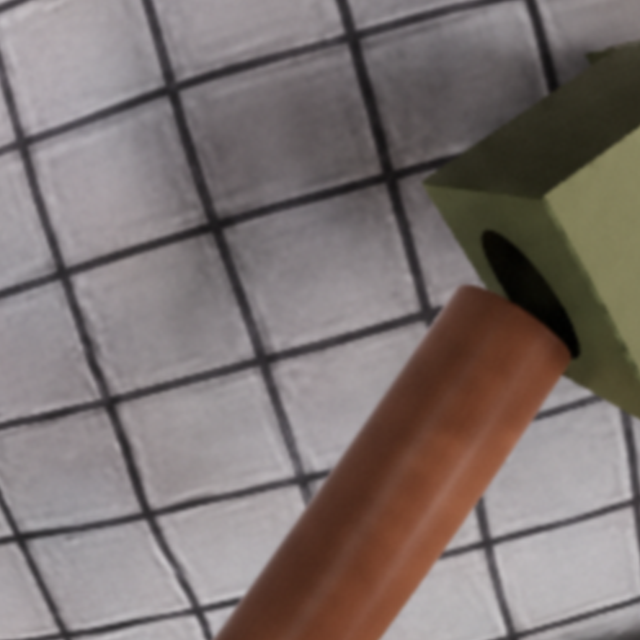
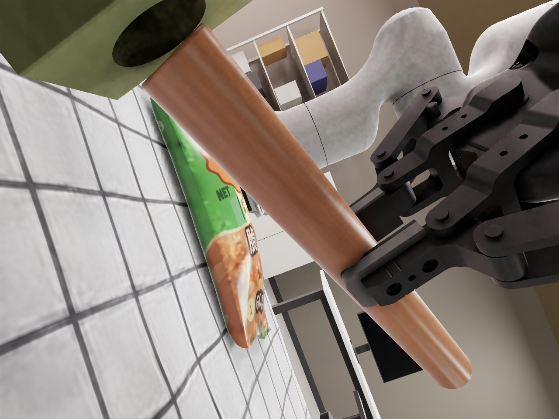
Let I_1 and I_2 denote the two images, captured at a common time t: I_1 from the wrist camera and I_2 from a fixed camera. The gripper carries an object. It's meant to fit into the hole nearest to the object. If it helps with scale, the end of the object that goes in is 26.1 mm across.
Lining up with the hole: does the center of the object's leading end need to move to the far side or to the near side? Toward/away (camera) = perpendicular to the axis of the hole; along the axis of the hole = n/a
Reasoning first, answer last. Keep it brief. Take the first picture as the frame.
The first picture: leading end at [516, 320], hole at [529, 295]
The second picture: leading end at [170, 52], hole at [161, 33]
Let g be the gap along the axis, d the offset away from the first picture's camera, and s the offset downward in the first picture
s ≈ 2.3 mm
In the first picture it looks 4.7 mm out along the axis: 0.97 g + 0.26 d = 4.7
In the second picture it looks -1.0 mm across the axis (right is positive): -0.89 d + 0.45 s = -1.0
Solving: g = 4.2 mm, d = 2.3 mm
So: Near side

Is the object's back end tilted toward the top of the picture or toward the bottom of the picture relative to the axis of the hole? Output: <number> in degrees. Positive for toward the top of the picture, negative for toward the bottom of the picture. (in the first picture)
-19
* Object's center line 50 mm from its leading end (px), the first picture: [367, 538]
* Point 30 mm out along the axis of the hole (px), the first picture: [401, 389]
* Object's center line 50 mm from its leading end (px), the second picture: [276, 171]
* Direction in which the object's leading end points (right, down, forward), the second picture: [-0.60, -0.63, -0.50]
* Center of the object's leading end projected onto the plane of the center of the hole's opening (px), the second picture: [160, 38]
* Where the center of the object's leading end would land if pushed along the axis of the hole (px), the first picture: [534, 306]

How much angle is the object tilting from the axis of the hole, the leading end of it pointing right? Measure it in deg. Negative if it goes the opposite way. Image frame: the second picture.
-8

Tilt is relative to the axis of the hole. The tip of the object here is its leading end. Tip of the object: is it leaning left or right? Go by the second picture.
Left.
